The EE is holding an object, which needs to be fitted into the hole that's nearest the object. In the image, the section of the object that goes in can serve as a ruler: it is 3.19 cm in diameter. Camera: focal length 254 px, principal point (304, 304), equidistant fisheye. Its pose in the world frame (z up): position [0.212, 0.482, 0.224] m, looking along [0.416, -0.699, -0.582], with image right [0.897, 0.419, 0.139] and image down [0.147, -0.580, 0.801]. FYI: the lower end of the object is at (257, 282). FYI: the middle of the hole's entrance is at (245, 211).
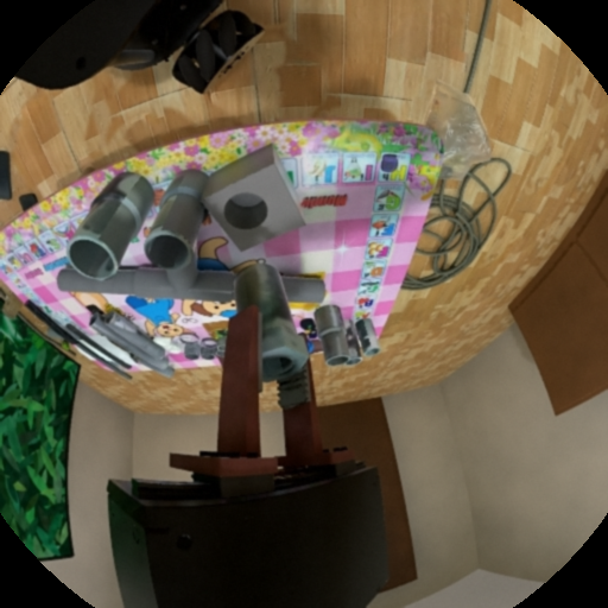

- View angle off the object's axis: 43°
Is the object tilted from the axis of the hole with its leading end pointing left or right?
Left
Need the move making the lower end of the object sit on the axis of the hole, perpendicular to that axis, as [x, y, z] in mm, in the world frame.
[-13.5, 13.8, 0.0]
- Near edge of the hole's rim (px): (246, 192)
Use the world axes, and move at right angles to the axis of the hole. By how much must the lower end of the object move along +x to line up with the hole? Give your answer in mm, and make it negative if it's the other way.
-13
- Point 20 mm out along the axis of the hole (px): (244, 226)
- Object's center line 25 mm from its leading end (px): (262, 310)
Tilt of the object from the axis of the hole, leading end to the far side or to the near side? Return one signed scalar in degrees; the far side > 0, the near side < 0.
6
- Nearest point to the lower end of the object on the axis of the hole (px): (243, 264)
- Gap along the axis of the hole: 59 mm
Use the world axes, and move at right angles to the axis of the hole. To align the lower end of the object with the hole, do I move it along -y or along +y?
+y
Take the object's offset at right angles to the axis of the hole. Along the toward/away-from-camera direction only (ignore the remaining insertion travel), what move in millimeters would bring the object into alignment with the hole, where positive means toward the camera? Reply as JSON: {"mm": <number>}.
{"mm": 17}
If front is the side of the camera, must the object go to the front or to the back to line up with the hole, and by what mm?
To the front, 17 mm.
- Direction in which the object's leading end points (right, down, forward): [-0.25, -0.73, 0.64]
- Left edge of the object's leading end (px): (233, 284)
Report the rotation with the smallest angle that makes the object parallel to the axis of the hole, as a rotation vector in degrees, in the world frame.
[8, -4, 0]
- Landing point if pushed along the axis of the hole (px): (256, 229)
